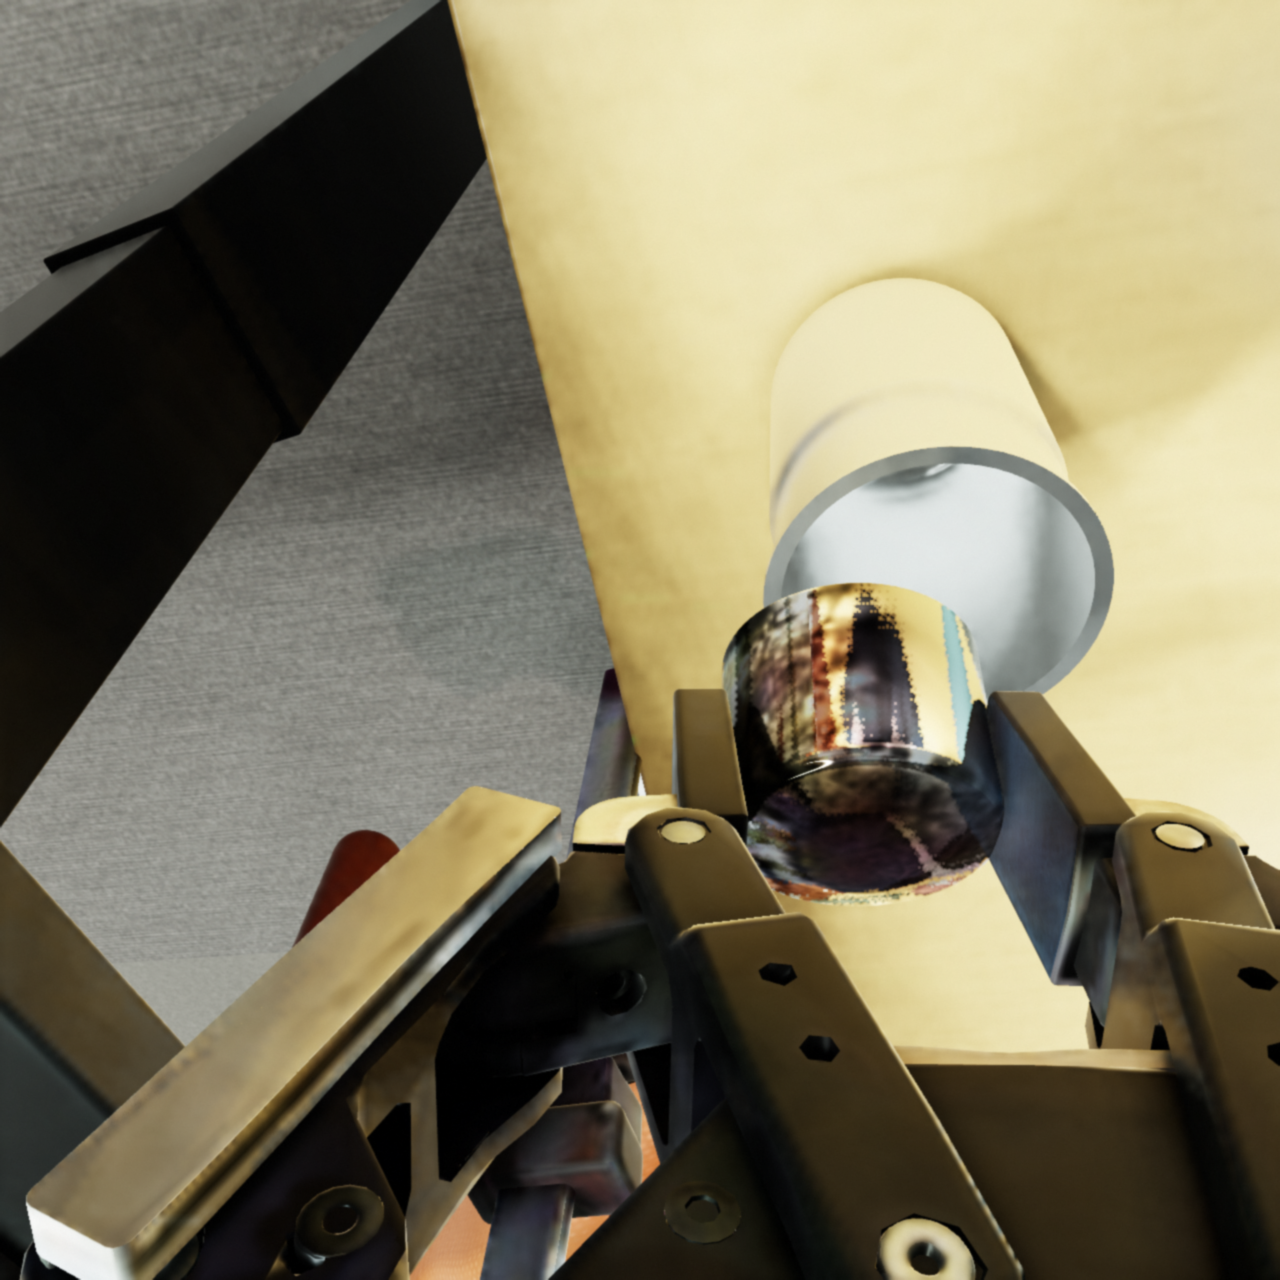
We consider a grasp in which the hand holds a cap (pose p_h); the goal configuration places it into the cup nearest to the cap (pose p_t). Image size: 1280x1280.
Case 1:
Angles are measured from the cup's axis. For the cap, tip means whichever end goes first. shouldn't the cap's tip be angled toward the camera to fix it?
no
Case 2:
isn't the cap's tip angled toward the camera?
yes
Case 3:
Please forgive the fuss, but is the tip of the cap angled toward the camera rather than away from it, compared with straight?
Yes
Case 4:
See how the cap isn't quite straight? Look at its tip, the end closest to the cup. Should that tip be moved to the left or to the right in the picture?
Left
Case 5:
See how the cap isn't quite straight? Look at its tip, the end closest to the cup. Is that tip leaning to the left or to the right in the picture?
Right
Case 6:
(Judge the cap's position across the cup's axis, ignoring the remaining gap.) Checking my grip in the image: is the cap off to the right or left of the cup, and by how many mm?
Left, 14.9 mm
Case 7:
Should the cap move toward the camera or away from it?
away
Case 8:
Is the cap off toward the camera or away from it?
toward
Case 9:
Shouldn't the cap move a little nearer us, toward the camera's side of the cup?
No
